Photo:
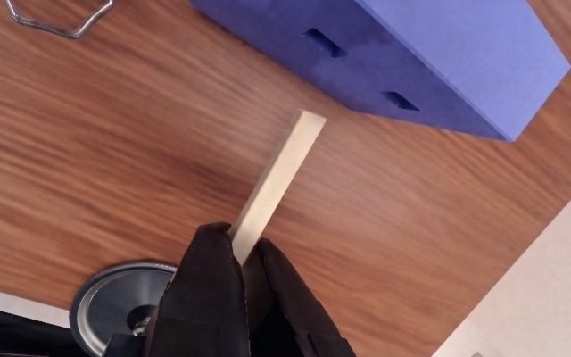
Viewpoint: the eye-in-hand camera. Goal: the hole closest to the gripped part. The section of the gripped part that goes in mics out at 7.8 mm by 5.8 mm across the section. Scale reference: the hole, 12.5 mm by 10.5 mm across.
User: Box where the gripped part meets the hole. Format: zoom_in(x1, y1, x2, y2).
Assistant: zoom_in(180, 10, 440, 270)
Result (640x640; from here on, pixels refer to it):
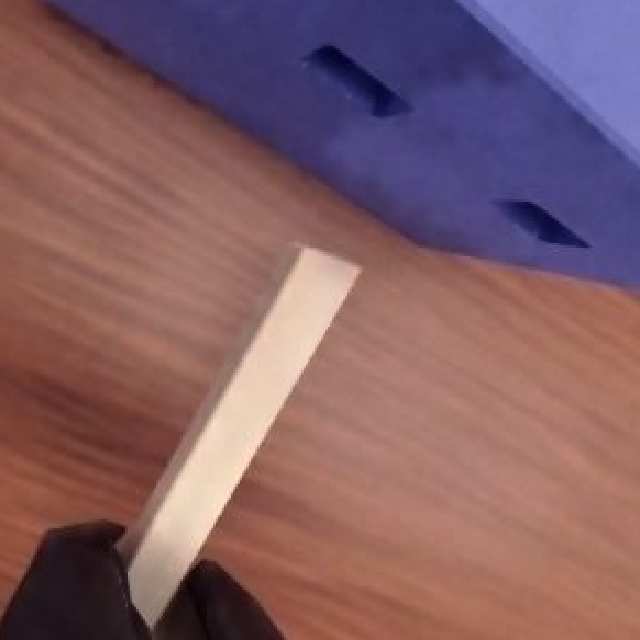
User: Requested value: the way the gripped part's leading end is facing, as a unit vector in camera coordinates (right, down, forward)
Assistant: [0.47, -0.86, -0.17]
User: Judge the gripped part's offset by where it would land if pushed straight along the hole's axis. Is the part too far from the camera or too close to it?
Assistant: Too close to the camera, by 5.5 mm.
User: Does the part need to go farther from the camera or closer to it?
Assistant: Farther from the camera, by 5.5 mm.
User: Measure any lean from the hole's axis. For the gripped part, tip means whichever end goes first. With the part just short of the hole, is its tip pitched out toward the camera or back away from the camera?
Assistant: Back away from the camera
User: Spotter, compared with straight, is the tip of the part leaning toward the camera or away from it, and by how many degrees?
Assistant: Away from the camera, 2°
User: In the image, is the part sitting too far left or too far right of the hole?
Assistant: Right
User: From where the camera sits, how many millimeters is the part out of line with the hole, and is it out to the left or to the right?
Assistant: 6.5 mm, to the right
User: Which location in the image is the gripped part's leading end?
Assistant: [329, 249]
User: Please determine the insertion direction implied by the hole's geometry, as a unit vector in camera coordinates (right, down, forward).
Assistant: [0.48, -0.85, -0.20]
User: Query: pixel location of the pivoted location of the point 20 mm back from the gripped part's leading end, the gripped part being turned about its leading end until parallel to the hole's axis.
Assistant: [247, 397]
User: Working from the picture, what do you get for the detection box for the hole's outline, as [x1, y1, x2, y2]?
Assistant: [298, 42, 416, 119]
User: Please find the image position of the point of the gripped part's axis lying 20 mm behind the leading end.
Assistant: [248, 399]
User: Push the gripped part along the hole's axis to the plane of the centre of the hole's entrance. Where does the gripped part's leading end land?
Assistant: [413, 98]
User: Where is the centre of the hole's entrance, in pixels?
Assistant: [355, 84]
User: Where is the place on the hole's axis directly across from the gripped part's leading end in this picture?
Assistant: [280, 226]
